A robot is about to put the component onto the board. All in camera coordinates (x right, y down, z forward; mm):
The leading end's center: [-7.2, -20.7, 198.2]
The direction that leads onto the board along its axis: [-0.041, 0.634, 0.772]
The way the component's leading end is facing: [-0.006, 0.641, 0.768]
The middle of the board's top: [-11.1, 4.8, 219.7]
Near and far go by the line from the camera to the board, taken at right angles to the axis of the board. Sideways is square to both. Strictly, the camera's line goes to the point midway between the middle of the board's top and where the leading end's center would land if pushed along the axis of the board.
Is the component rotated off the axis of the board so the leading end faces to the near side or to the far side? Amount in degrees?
0°
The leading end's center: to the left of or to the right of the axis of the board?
Right
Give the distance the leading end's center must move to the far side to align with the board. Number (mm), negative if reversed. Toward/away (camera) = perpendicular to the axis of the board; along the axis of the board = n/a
-6.0
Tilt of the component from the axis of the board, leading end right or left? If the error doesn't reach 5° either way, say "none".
none
